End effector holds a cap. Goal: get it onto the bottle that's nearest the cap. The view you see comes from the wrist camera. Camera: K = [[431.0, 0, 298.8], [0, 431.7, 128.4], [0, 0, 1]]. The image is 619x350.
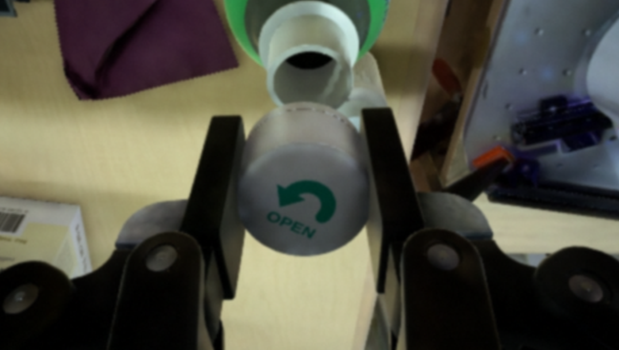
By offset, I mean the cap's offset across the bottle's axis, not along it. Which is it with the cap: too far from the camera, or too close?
Too far from the camera, 6.5 mm.
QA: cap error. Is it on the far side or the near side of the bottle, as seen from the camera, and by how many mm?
Far side, 6.5 mm
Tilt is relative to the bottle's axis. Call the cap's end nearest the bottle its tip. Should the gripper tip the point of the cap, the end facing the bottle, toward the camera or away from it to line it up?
Toward the camera
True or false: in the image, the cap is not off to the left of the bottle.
False
